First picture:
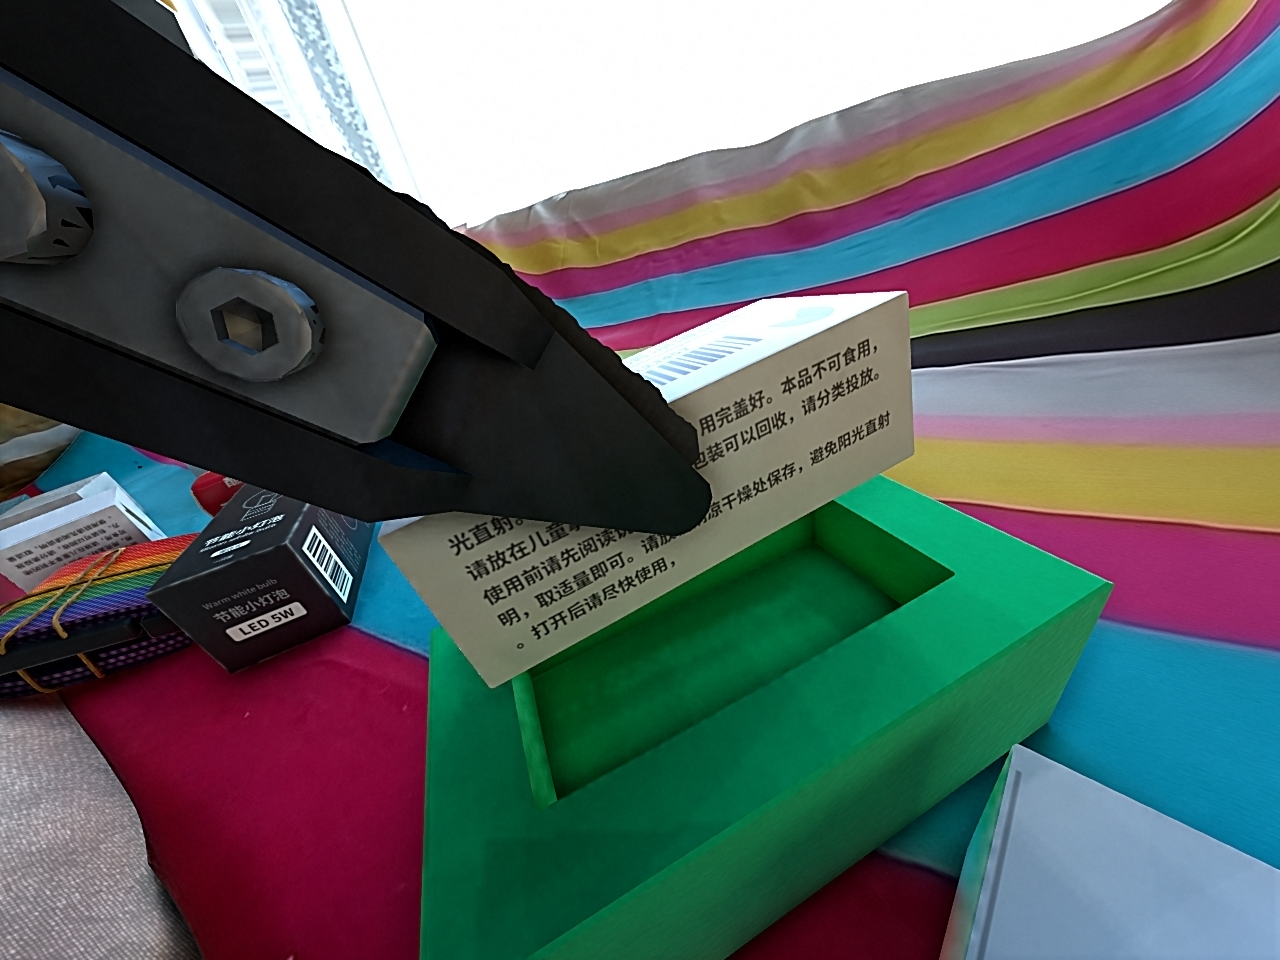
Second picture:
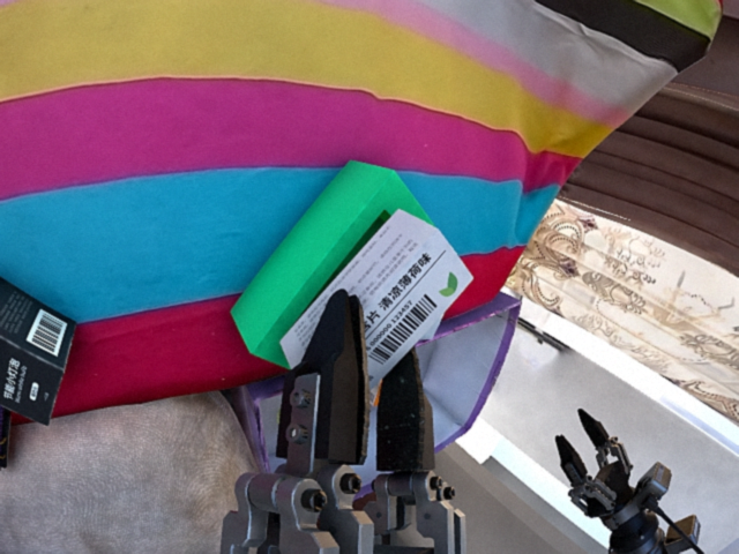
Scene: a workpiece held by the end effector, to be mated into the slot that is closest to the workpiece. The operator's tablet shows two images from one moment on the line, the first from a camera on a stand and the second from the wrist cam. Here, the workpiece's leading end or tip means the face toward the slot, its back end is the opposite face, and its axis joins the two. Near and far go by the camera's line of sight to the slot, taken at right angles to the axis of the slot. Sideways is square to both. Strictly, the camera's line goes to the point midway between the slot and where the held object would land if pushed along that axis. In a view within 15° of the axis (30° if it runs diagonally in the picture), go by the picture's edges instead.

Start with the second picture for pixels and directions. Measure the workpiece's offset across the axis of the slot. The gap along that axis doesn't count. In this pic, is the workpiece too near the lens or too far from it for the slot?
Too near
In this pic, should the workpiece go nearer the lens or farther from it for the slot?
Farther
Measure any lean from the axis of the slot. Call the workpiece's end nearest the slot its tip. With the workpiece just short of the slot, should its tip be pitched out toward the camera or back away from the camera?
Out toward the camera
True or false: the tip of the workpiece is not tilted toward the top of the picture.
False
